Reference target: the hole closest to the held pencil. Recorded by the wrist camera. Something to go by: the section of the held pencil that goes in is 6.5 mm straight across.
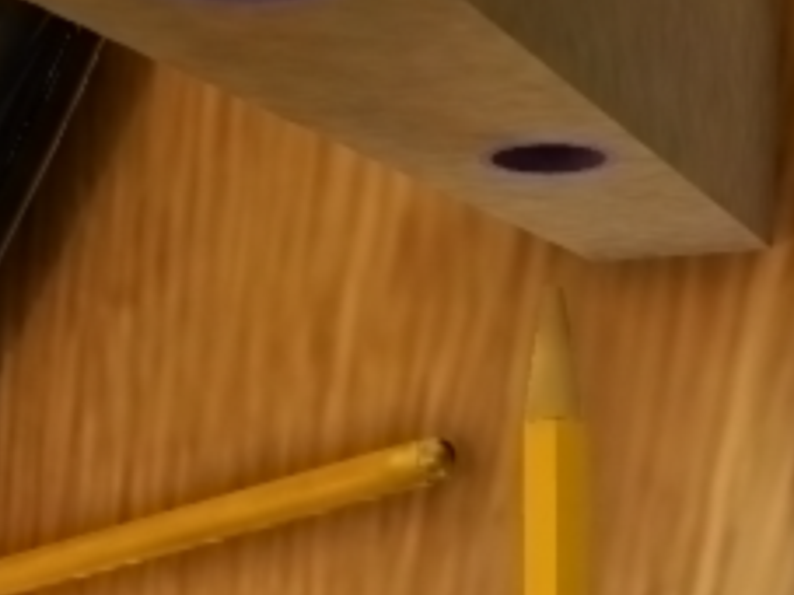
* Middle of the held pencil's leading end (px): [553, 288]
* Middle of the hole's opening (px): [549, 159]
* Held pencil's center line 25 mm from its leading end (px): [555, 525]
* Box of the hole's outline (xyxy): [490, 144, 607, 173]
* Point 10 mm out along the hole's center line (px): [551, 262]
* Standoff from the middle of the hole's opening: 13 mm
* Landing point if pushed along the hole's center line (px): [550, 155]

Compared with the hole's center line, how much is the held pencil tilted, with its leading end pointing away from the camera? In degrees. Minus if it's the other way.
12

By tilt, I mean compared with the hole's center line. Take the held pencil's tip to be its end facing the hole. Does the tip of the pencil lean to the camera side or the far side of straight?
It leans to the far side, by 12°.

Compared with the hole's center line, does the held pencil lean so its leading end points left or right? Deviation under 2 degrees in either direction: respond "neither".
neither

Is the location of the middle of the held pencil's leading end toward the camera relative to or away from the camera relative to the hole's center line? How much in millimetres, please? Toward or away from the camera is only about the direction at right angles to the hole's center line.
Toward, 2 mm
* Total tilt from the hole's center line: 12 degrees
